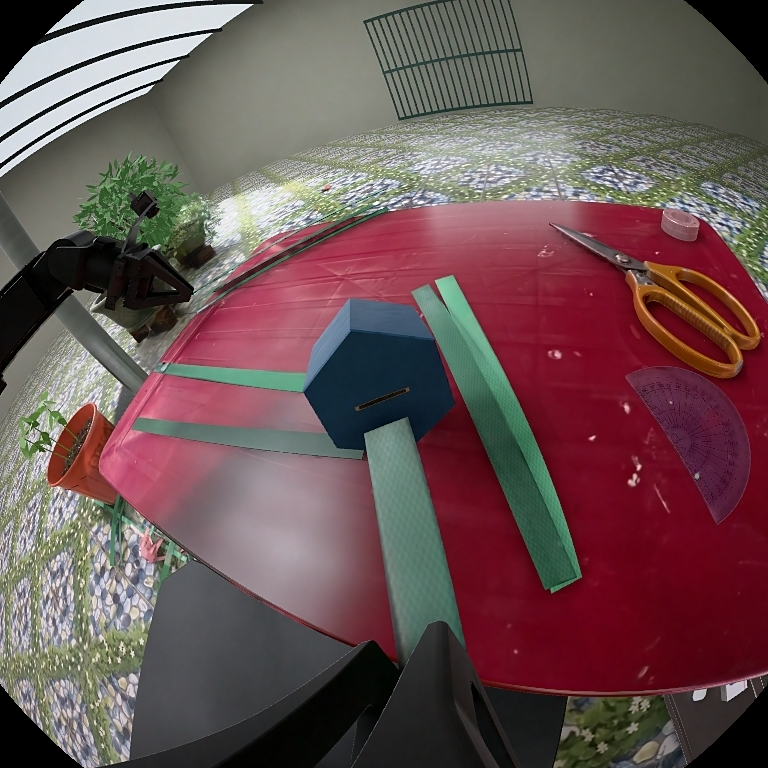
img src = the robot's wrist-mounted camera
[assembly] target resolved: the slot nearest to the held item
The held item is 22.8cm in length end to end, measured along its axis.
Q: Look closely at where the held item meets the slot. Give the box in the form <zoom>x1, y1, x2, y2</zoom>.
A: <zoom>220, 320, 470, 570</zoom>
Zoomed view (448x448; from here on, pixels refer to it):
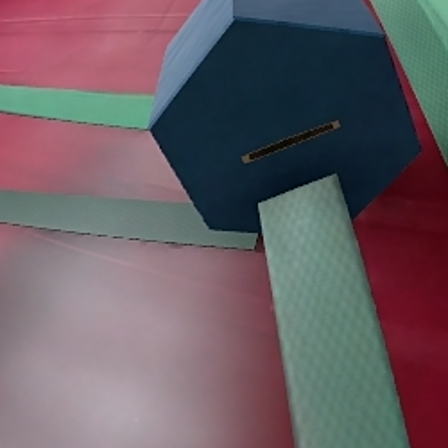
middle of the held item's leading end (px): [297, 187]
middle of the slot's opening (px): [290, 141]
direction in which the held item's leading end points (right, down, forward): [-0.12, -0.65, 0.75]
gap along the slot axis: 6 mm
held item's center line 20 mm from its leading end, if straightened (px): [309, 259]
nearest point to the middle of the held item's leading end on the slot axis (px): [292, 158]
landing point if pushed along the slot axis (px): [294, 170]
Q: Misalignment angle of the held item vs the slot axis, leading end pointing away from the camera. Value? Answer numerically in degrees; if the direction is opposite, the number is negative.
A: -12
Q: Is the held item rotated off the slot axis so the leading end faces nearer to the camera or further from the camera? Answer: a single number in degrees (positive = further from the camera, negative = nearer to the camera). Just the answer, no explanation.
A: -12
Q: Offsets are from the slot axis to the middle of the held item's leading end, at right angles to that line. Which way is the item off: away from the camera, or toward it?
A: away
